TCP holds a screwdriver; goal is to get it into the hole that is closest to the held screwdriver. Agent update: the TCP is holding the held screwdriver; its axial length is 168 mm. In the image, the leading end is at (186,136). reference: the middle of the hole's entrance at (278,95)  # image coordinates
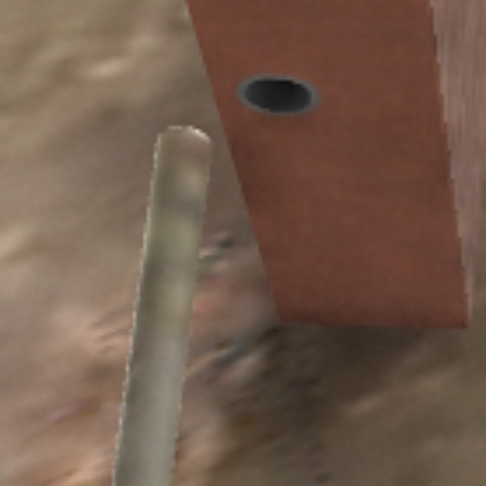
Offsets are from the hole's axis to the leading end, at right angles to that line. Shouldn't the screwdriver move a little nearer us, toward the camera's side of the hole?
Yes
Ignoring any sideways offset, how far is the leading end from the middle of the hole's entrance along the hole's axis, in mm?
3 mm
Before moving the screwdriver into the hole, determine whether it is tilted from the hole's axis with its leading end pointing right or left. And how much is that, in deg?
Right, 1°
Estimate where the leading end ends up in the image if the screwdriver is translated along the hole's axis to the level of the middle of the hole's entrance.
(189,113)
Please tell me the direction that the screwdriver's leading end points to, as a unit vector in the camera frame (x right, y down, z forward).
[0.14, -0.94, 0.32]
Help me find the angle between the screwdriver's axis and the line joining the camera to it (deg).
61°
